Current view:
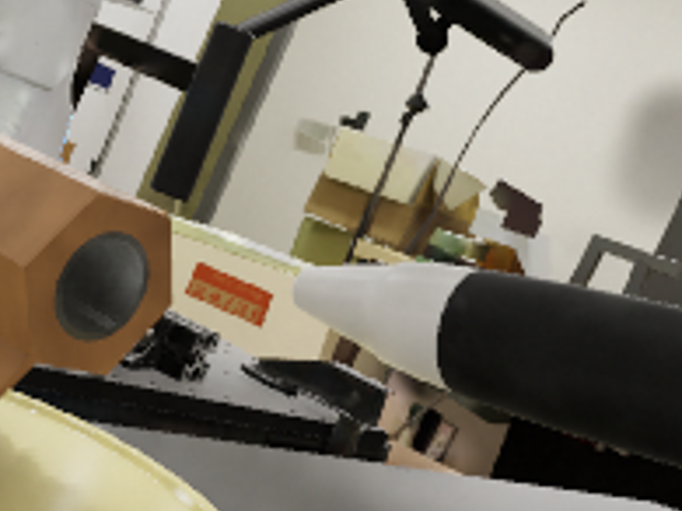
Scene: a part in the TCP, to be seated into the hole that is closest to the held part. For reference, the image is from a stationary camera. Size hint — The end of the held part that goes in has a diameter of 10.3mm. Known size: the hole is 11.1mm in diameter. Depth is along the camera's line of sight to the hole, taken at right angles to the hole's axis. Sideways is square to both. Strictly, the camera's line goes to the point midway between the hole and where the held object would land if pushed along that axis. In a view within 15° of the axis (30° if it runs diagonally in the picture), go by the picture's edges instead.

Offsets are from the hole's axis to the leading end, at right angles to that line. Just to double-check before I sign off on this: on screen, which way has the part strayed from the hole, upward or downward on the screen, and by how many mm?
Upward, 9.4 mm
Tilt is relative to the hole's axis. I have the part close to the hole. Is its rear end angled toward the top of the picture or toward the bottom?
Top
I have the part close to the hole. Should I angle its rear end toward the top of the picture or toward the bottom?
Bottom
